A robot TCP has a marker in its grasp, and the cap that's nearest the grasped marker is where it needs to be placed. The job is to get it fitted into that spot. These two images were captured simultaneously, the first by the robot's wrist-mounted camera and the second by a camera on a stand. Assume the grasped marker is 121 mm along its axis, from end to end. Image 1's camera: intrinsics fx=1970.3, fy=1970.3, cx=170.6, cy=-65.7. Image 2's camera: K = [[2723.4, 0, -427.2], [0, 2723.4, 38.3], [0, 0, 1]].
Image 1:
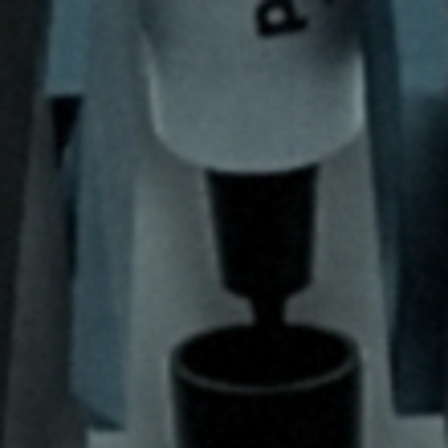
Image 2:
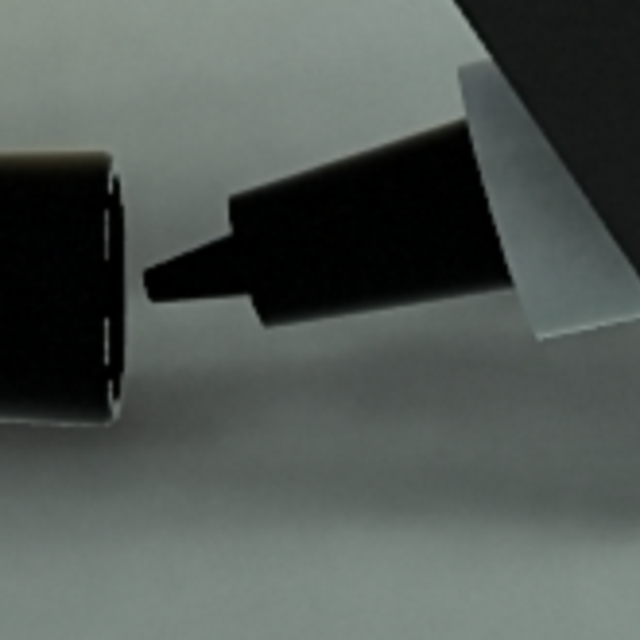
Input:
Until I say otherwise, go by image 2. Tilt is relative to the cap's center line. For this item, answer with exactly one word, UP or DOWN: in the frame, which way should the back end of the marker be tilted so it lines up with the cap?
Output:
DOWN

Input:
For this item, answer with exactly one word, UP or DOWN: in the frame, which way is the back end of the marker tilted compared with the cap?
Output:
UP

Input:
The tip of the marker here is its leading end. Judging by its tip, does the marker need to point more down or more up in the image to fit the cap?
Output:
up

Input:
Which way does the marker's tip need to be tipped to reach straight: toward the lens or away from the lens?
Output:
Toward the lens, by 7°.
